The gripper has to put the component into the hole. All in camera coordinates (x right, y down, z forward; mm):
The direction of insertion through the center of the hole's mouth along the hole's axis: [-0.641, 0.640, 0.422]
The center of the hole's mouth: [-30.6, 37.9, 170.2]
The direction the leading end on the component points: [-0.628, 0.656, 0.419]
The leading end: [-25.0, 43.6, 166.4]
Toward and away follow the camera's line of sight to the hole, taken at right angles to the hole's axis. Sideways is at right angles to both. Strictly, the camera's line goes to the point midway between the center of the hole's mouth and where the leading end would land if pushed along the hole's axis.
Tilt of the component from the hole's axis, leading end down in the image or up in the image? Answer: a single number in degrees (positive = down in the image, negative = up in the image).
1

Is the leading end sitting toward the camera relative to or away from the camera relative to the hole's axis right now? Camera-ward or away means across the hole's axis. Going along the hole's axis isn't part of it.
toward

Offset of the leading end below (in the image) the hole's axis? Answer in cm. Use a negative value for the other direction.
0.82
